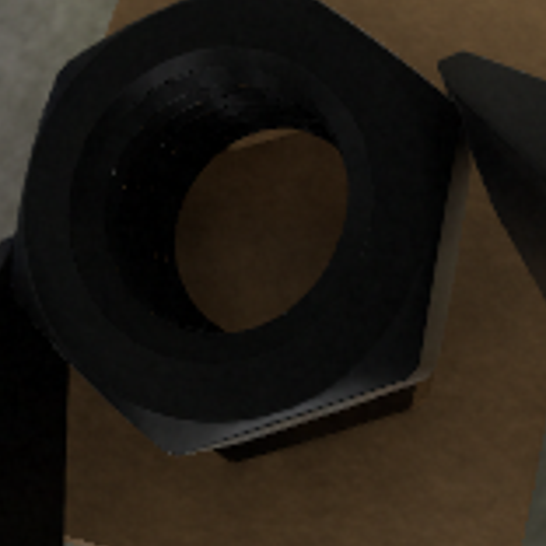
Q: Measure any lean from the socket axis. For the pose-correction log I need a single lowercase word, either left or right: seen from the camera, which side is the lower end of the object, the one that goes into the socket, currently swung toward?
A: right
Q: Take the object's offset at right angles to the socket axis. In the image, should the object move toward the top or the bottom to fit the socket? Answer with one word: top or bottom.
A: bottom
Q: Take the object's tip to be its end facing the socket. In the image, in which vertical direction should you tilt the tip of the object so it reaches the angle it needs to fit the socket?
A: Down
